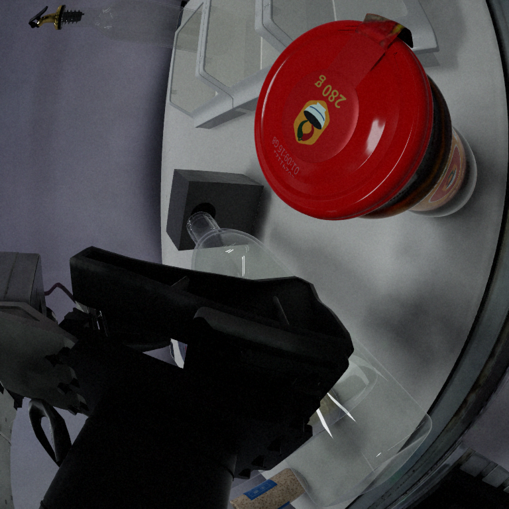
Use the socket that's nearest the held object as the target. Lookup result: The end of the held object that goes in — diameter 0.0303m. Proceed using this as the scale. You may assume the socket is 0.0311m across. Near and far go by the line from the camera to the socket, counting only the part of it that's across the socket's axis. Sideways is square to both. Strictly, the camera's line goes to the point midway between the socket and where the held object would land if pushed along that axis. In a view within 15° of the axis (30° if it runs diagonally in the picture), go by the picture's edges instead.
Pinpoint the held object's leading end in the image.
[199, 223]

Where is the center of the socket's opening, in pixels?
[203, 215]

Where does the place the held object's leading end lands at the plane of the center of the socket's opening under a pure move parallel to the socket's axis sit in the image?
[195, 219]

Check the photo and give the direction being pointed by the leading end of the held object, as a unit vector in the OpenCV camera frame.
[-0.45, -0.51, 0.73]

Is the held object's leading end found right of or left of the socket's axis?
left

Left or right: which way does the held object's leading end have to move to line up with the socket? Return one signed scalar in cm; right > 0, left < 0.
0.92

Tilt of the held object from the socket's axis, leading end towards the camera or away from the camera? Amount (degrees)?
away, 6.1°

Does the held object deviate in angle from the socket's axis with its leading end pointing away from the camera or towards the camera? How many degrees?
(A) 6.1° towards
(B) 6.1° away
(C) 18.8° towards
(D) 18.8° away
B

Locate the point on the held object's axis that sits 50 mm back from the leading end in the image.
[214, 246]

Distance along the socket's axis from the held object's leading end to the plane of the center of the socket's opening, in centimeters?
1.09 cm
